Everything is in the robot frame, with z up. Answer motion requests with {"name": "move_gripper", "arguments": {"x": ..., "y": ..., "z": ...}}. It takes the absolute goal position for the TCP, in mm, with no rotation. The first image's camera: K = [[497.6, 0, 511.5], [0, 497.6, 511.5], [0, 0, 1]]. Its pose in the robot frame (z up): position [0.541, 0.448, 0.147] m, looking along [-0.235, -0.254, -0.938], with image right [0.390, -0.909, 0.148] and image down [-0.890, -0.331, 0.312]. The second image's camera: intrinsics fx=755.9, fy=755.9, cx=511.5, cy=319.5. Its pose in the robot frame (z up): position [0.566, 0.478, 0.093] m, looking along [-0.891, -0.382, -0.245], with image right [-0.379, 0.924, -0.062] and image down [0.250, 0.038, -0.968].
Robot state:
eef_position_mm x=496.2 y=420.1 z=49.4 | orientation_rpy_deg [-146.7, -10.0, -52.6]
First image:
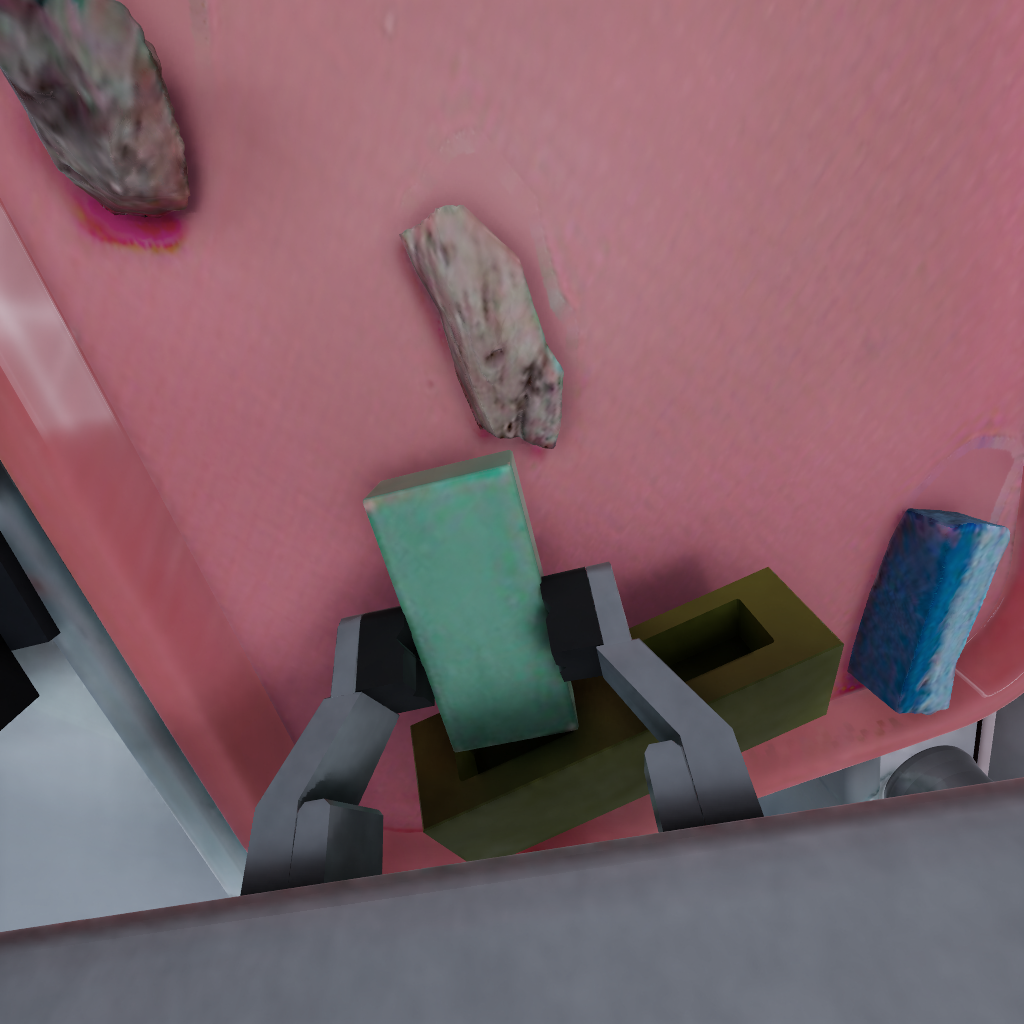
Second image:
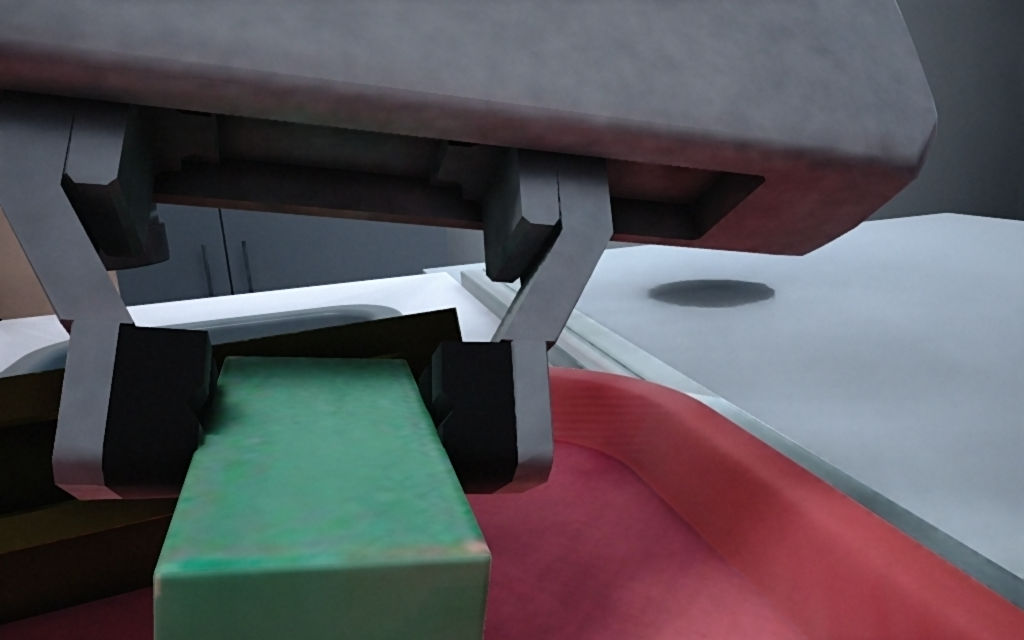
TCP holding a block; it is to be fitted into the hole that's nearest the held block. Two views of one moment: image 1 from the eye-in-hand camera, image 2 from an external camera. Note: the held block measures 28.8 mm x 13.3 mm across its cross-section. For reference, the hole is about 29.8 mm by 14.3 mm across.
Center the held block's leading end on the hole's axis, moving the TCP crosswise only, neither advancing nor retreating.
{"name": "move_gripper", "arguments": {"x": 494.6, "y": 422.7, "z": 47.4}}
